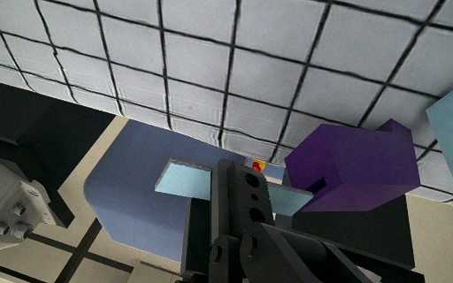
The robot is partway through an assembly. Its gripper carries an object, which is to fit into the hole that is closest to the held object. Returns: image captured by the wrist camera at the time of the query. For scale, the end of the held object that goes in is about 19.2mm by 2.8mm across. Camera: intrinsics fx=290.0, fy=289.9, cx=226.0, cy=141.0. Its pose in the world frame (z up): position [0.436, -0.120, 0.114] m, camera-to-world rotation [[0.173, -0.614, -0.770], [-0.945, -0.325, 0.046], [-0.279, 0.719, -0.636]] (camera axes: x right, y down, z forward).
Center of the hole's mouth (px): (312, 189)
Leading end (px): (301, 204)
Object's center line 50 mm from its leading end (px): (217, 186)
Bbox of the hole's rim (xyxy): [300, 176, 326, 201]
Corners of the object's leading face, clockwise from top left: (289, 212), (312, 192), (314, 196), (291, 216)
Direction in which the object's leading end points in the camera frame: [0.87, 0.26, 0.43]
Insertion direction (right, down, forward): [0.92, 0.08, 0.38]
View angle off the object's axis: 48°
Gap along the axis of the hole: 8.9 mm
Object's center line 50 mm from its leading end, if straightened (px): (212, 204)
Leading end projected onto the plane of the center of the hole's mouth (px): (314, 204)
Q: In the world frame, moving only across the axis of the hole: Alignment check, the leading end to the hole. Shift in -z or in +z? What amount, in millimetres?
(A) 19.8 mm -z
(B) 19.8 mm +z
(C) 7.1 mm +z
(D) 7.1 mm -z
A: D
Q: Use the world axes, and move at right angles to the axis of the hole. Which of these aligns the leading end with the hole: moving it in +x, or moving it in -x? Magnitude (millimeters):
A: +x, 2.9 mm
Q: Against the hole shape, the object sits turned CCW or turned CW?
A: CCW
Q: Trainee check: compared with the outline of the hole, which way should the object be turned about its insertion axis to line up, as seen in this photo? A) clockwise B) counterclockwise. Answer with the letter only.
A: A
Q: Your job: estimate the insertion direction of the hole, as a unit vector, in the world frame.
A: [-0.18, -0.88, -0.44]
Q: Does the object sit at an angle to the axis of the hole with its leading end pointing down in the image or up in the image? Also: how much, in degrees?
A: Down, 10°
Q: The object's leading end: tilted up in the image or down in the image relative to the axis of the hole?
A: Down
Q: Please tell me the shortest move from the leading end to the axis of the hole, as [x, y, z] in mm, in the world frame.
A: [2.9, 3.0, -7.1]
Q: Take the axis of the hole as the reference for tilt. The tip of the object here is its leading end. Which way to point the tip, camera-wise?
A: Toward the camera.
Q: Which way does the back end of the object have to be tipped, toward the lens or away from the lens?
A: Away from the lens
